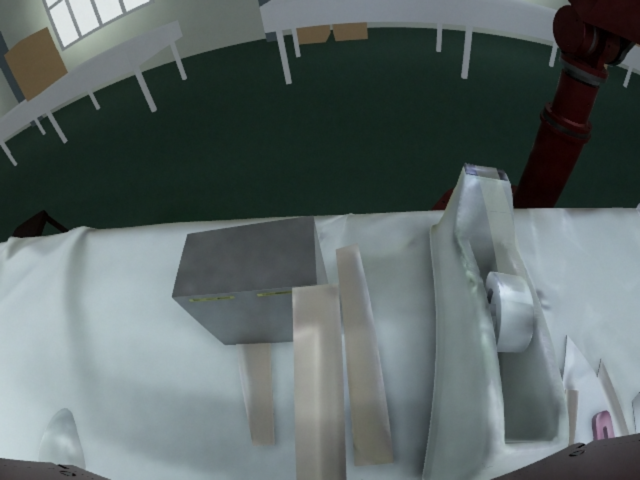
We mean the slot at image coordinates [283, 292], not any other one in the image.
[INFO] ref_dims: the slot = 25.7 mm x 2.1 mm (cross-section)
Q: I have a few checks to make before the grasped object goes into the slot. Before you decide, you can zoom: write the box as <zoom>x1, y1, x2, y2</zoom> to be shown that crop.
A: <zoom>220, 240, 460, 480</zoom>
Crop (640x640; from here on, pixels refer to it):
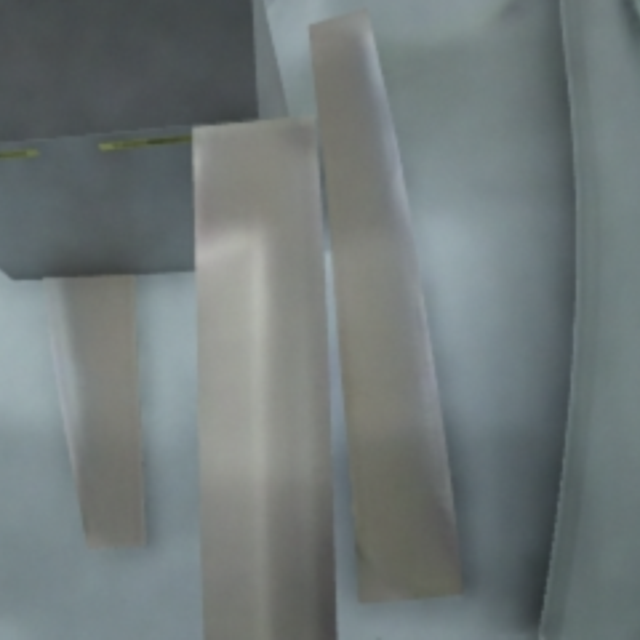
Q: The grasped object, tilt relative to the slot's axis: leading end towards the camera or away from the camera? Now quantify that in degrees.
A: Towards, 6 degrees
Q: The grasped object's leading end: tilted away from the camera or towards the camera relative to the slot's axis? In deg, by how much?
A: Towards, 6 degrees
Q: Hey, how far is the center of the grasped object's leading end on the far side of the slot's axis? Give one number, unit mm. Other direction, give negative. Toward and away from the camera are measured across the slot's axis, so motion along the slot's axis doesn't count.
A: -13.4
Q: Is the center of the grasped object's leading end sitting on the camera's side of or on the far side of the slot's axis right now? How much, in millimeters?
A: Camera's side, 13.4 mm
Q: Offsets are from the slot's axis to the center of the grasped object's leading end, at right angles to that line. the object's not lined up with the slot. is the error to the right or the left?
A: to the right
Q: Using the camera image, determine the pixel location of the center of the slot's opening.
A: (169, 140)
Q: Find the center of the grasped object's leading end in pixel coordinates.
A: (253, 119)
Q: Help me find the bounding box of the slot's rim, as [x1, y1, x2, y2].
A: [111, 132, 228, 148]
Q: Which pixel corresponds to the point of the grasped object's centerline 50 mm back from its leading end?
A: (266, 369)
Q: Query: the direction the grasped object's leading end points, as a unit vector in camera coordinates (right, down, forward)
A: [-0.05, -0.84, 0.54]
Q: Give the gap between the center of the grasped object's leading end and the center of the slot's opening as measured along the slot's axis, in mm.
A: 2.9 mm
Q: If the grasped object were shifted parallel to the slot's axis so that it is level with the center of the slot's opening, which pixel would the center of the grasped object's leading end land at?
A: (253, 107)
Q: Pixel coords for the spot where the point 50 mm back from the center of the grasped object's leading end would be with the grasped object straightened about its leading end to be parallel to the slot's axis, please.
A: (266, 363)
